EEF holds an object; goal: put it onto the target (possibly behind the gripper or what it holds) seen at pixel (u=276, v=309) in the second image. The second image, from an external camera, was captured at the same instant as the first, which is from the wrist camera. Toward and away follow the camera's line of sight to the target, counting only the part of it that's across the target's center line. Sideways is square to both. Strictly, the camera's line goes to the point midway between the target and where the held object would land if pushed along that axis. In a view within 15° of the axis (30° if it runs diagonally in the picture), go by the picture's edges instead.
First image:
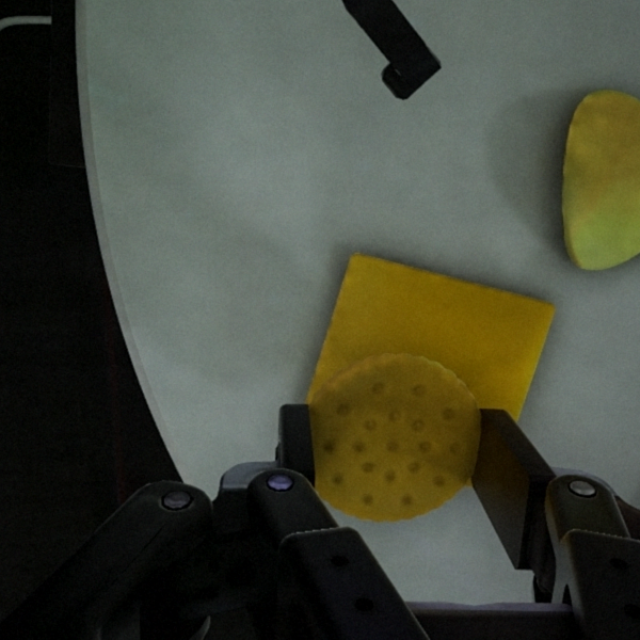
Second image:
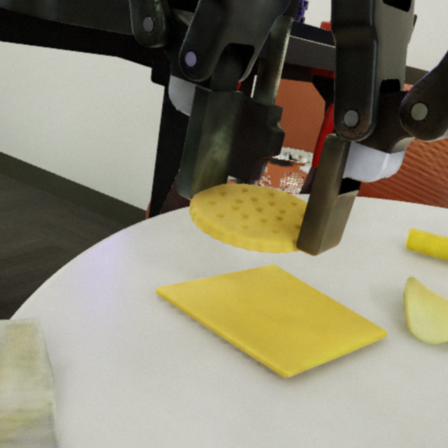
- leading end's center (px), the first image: (389, 436)
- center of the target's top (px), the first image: (422, 379)
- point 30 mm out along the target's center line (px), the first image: (443, 418)
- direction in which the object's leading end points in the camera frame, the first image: [-0.04, -0.35, 0.94]
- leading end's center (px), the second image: (256, 220)
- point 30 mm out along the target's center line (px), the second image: (296, 235)
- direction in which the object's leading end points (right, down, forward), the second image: [-0.19, 0.81, 0.56]
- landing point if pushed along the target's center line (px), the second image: (239, 298)
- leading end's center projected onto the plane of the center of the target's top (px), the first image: (375, 393)
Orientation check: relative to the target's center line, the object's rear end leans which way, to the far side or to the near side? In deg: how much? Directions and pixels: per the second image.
near side, 7 deg
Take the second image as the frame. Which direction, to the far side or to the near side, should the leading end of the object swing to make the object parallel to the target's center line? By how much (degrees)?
near side, 7 deg
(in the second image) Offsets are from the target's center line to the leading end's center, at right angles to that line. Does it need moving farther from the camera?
No.
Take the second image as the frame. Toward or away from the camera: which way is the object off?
Away from the camera
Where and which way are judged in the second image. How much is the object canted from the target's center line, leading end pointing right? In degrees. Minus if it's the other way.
2
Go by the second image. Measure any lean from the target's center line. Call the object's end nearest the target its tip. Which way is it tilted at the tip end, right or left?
right
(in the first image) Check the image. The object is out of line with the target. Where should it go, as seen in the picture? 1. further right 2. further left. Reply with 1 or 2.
1
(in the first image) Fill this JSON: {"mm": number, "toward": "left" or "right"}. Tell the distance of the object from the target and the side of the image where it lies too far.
{"mm": 14.8, "toward": "left"}
